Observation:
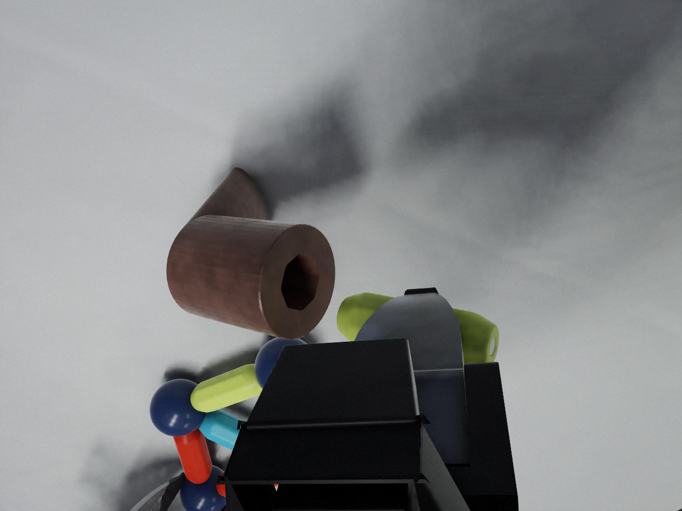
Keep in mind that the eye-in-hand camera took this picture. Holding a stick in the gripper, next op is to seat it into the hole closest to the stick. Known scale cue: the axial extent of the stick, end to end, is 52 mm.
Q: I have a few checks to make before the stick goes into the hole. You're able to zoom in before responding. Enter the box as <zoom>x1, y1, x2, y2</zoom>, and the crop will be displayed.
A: <zoom>140, 140, 440, 440</zoom>
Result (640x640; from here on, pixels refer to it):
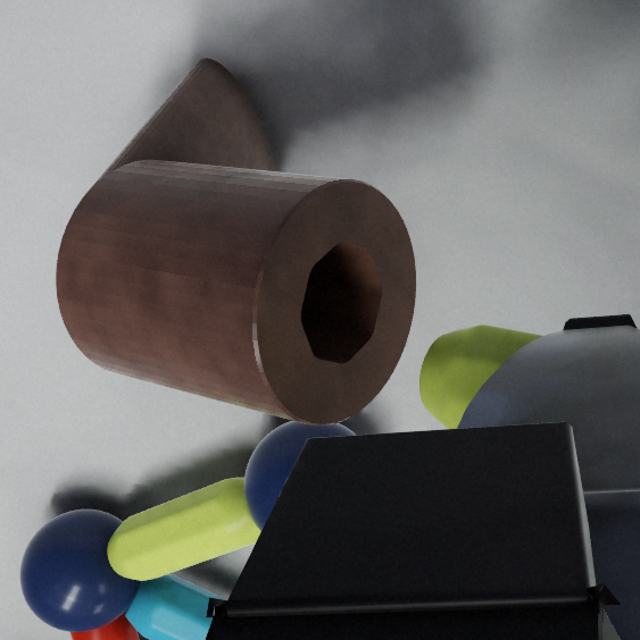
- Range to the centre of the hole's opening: 19.7 cm
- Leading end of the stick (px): (439, 373)

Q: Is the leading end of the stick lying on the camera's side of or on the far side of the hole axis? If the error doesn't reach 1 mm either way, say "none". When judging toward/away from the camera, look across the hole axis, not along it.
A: Far side

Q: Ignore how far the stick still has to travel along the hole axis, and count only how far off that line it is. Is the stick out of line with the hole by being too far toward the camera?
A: No
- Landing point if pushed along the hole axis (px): (352, 354)
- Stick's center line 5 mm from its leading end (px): (465, 378)
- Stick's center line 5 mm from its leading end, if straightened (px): (464, 378)

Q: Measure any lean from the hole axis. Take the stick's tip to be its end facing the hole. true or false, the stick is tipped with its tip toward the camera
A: true

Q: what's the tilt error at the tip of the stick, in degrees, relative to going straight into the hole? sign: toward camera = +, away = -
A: +4°
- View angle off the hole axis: 51°
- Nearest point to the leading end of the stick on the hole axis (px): (431, 319)
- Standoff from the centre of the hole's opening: 19 mm
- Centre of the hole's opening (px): (343, 303)
